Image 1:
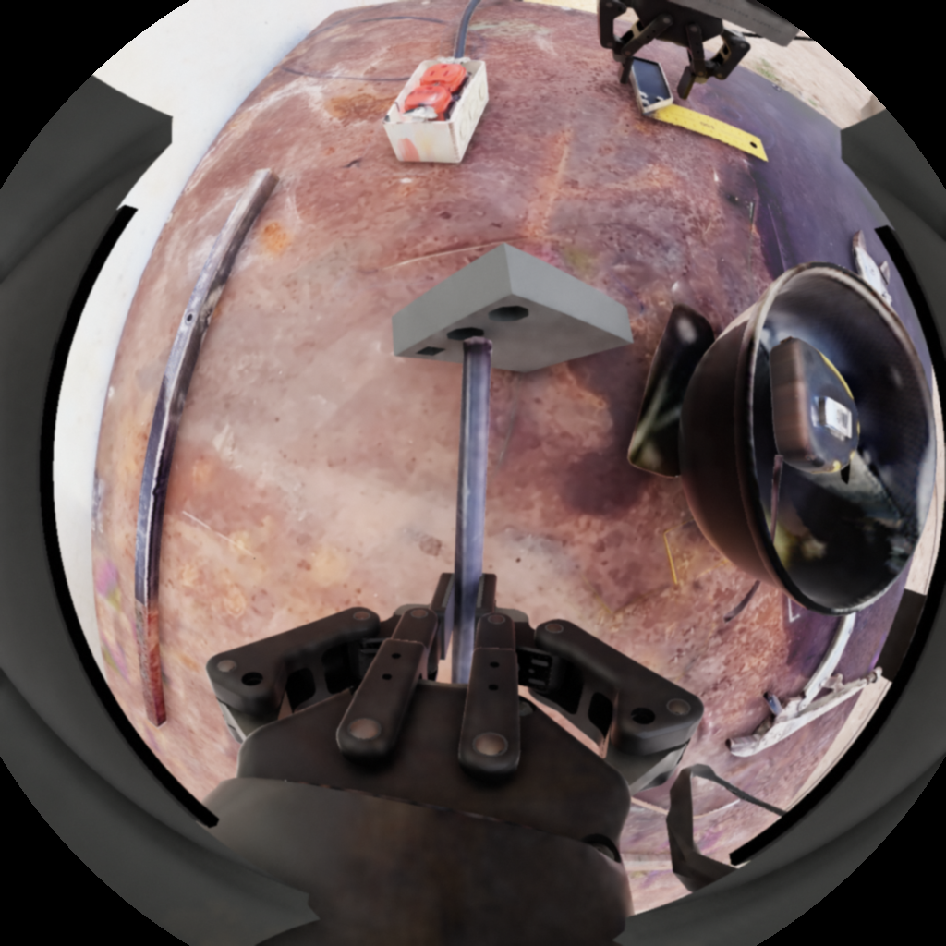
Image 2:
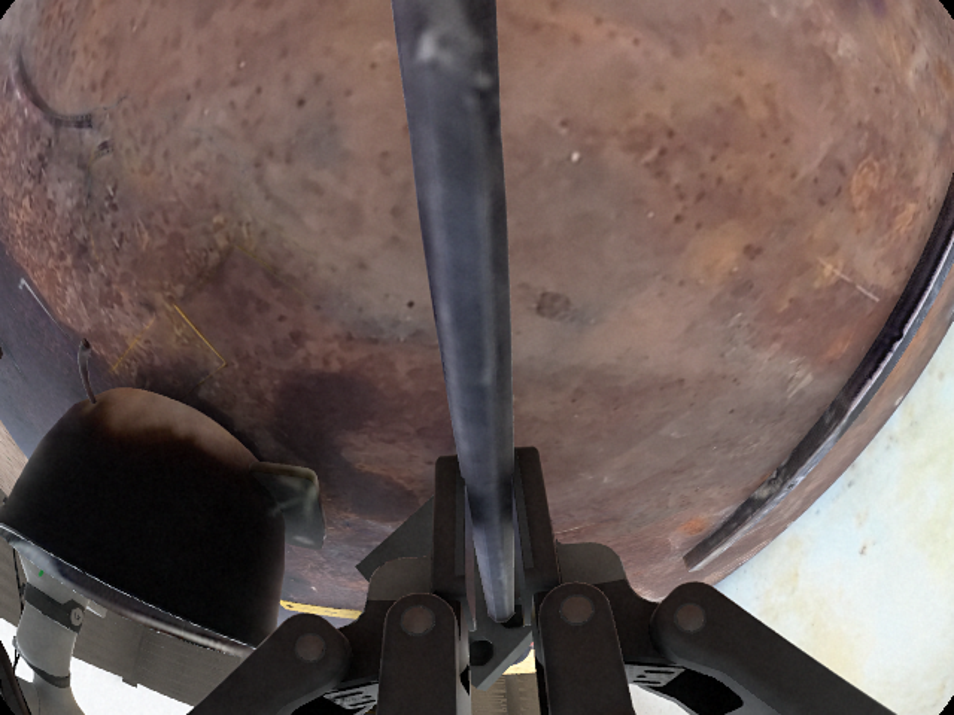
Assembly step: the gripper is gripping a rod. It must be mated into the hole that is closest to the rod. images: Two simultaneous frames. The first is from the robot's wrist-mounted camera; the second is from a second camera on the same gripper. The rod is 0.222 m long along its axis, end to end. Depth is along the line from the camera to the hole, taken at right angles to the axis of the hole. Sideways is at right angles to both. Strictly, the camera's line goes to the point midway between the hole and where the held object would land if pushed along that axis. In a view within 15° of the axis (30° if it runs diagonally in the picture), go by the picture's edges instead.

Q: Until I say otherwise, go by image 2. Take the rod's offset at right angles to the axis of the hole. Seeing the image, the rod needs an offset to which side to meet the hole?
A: The right

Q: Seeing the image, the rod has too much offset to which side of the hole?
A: The left

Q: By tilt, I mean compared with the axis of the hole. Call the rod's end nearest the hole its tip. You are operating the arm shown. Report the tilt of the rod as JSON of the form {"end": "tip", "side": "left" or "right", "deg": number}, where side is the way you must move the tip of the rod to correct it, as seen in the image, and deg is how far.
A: {"end": "tip", "side": "right", "deg": 7}

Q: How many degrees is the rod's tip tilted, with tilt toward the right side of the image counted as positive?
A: -7°

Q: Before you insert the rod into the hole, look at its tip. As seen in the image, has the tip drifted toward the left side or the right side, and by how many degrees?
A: The left side, 7 degrees

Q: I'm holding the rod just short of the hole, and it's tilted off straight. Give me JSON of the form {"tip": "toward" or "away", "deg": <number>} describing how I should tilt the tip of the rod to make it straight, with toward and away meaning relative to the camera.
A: {"tip": "toward", "deg": 4}

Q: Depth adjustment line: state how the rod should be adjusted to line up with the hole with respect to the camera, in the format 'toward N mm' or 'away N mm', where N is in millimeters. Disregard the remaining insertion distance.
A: toward 3.2 mm

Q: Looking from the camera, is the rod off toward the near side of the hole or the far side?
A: Far side
